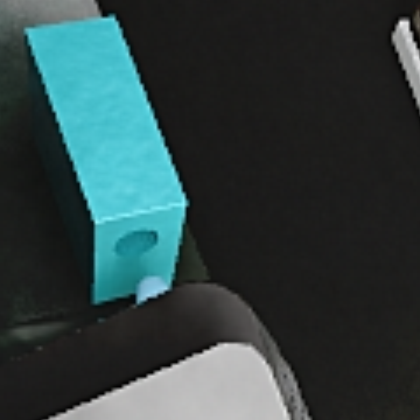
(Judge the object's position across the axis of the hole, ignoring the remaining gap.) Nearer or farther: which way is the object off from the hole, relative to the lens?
Farther
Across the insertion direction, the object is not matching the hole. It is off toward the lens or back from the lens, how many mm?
Back from the lens, 3.1 mm.
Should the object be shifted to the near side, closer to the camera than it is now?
Yes
